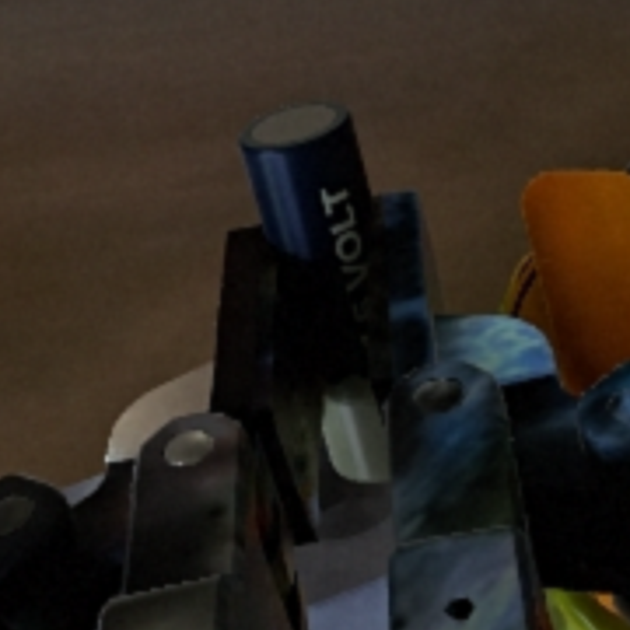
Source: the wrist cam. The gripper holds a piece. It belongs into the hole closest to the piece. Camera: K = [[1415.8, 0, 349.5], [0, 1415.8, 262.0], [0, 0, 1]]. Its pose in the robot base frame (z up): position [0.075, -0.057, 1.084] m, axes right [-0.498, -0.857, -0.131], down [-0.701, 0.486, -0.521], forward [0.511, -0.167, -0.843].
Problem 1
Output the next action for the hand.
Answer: Tilt the piece's back end 5.1 degrees to the near side, pivoting on its leading end. Shift the piece 7.1 mm left. Then push it straight in.

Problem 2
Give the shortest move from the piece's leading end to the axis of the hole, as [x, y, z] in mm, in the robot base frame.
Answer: [1.6, 6.9, 0.2]

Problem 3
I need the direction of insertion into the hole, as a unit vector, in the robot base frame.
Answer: [-0.41, 0.13, -0.90]

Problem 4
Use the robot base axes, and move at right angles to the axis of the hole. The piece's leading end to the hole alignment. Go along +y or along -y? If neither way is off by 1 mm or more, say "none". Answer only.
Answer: +y

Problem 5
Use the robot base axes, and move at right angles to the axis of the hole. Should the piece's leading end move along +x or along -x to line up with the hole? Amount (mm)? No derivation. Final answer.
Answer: +x, 1.6 mm

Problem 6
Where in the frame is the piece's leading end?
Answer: (385, 458)

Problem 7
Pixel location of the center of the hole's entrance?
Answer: (339, 488)

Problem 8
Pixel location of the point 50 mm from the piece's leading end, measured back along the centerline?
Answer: (294, 126)

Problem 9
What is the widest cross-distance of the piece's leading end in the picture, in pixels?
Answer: 102 px

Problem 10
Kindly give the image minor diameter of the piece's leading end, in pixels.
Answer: 59 px

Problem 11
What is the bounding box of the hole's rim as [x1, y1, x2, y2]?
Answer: [270, 440, 409, 540]

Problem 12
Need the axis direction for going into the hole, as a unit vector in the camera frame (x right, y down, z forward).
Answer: [0.22, 0.82, 0.53]

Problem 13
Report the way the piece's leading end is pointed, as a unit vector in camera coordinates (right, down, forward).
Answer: [0.23, 0.86, 0.45]

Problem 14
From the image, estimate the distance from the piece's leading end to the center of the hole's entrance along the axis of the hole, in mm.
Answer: 2.5 mm

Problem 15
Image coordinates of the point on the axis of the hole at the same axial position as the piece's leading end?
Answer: (335, 474)

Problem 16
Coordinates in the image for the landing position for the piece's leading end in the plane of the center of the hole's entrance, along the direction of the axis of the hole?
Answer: (388, 472)
